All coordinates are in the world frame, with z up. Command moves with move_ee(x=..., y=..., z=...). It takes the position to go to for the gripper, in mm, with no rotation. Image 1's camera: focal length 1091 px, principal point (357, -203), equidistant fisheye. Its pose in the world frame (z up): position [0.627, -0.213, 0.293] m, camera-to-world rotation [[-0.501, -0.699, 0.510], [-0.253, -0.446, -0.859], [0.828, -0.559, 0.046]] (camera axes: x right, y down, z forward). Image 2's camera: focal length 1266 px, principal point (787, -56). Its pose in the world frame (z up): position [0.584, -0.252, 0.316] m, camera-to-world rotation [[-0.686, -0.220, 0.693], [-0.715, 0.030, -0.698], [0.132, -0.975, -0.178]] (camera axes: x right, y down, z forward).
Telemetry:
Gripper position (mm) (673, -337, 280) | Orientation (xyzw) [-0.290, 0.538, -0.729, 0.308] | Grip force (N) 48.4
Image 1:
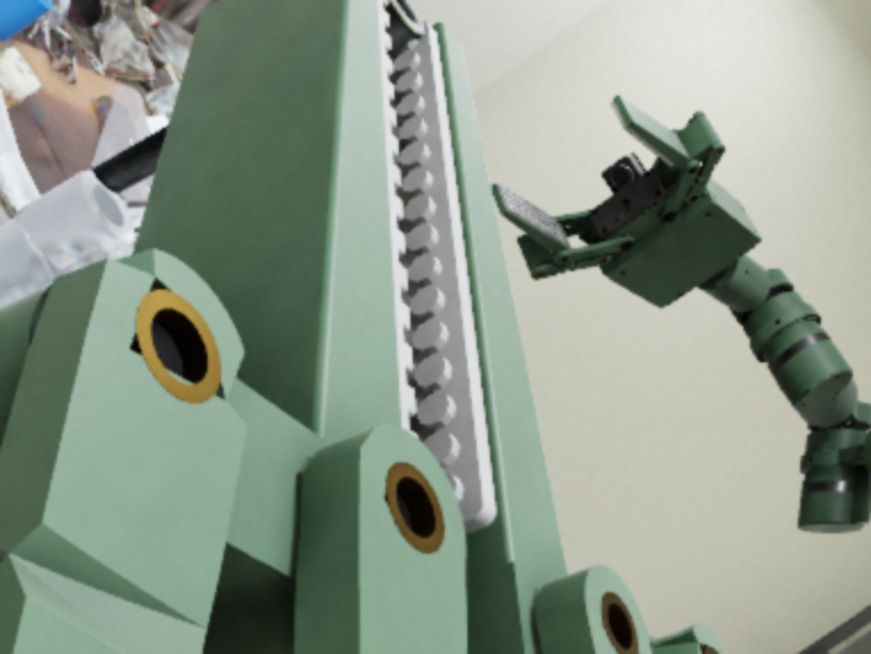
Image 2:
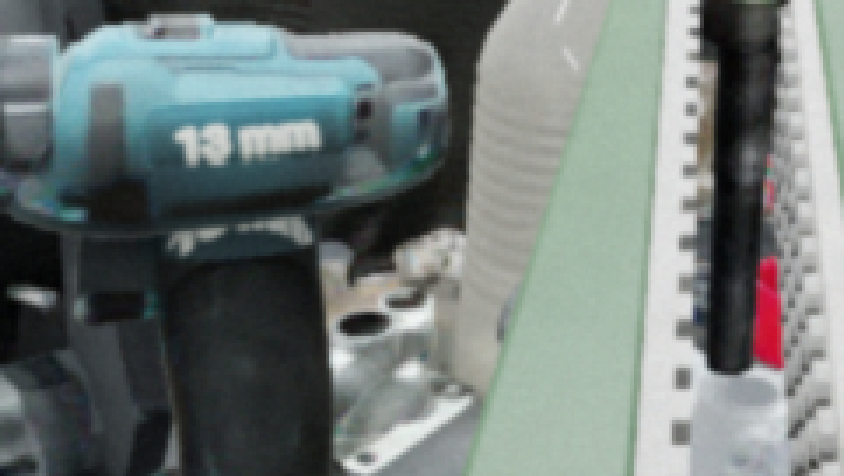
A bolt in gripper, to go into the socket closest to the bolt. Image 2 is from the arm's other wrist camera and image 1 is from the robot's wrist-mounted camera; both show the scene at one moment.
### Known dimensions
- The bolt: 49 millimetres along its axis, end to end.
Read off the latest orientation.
[-0.290, 0.538, -0.729, 0.308]
